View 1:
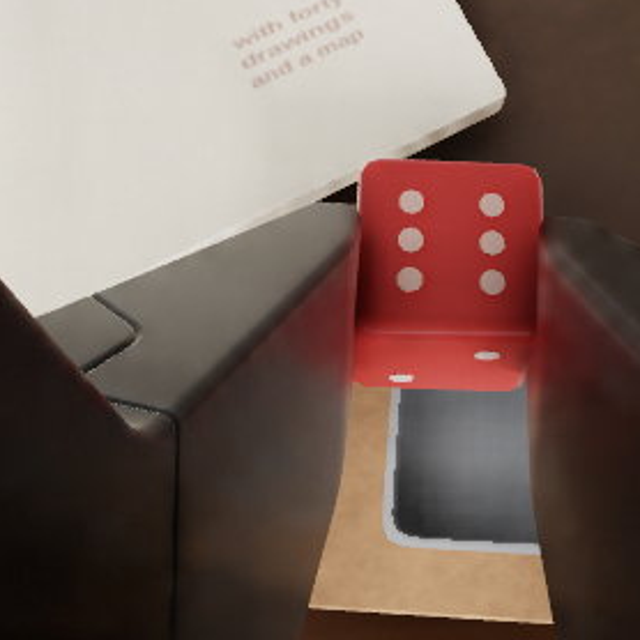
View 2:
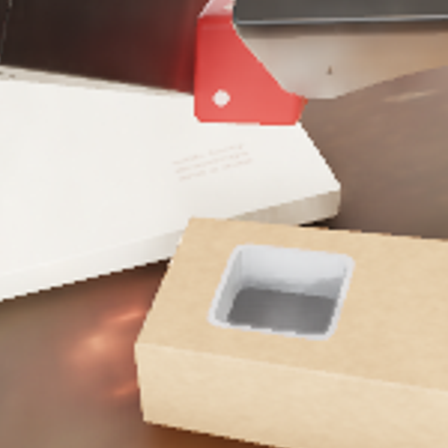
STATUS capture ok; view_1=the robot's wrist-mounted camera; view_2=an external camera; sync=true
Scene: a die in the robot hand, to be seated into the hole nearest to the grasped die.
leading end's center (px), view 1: (437, 308)
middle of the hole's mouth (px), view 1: (482, 448)
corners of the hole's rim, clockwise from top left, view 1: (402, 352), (570, 364), (565, 547), (390, 535)
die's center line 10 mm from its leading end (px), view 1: (447, 262)
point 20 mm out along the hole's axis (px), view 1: (505, 433)
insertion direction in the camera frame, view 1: [-0.06, 0.38, 0.92]
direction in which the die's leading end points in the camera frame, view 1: [-0.07, 0.55, 0.83]
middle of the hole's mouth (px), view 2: (280, 289)
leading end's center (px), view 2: (254, 106)
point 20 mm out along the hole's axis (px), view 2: (286, 180)
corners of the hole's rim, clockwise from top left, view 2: (239, 246), (350, 258), (327, 337), (210, 321)
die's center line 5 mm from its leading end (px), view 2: (256, 69)
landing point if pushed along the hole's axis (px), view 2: (252, 245)
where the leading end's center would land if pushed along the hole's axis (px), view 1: (421, 347)
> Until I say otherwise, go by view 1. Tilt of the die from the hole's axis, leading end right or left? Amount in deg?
1° left
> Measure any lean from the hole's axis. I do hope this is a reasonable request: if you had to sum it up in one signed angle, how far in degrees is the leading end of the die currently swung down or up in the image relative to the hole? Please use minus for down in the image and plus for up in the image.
-11°
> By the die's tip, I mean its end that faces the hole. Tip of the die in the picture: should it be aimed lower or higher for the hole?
higher
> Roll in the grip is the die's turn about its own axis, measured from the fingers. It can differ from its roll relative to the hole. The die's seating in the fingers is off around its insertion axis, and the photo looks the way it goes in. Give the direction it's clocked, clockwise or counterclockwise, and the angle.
counterclockwise, 2°
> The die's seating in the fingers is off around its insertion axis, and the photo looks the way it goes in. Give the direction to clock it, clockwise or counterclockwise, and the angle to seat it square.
clockwise, 2°
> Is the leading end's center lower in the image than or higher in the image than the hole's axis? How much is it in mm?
9.4 mm higher
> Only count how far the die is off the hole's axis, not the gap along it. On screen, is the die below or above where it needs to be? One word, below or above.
above
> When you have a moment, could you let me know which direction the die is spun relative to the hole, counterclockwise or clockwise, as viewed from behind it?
Counterclockwise
